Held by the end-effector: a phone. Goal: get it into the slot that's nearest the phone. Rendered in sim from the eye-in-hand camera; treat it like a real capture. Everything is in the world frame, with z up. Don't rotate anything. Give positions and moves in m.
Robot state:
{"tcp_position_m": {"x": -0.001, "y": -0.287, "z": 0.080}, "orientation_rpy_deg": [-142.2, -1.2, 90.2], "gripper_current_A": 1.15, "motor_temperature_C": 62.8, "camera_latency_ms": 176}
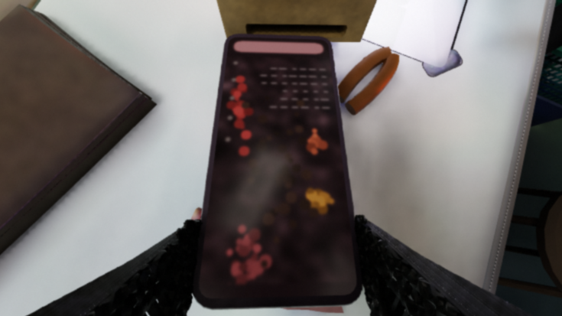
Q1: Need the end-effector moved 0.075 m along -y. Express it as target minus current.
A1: {"x": 0.000, "y": -0.075, "z": 0.000}
